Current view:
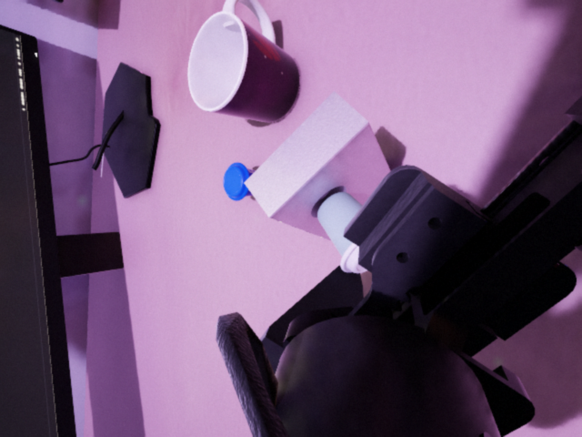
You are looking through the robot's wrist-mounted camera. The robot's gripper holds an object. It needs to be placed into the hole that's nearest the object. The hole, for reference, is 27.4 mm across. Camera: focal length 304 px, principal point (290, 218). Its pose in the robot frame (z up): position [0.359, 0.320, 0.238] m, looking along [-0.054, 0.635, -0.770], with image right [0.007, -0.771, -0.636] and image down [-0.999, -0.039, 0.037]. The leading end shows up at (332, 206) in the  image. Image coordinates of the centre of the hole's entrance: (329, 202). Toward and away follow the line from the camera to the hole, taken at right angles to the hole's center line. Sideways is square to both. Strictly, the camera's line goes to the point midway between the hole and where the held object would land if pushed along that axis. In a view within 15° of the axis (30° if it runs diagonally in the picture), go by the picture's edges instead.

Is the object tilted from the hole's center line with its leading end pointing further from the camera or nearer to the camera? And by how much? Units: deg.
9° further
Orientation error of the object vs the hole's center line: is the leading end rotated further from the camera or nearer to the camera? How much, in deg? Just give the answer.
9° further
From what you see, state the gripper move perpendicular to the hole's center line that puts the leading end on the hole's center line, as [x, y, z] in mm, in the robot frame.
[-0.2, 0.2, -0.1]
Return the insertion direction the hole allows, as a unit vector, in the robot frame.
[0.69, 0.72, 0.00]
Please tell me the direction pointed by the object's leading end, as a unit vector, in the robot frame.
[0.64, 0.76, -0.15]
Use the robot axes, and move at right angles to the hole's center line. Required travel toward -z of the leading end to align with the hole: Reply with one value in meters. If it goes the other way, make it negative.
0.0001
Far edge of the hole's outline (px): (334, 208)
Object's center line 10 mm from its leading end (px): (342, 217)
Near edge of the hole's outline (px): (323, 195)
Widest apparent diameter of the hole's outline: 44 px
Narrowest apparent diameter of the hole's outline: 17 px
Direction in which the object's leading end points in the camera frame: [-0.49, -0.67, 0.56]
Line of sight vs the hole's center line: 67°
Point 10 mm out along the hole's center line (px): (338, 213)
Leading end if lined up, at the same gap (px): (332, 206)
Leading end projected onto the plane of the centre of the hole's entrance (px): (329, 201)
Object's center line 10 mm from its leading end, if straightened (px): (343, 217)
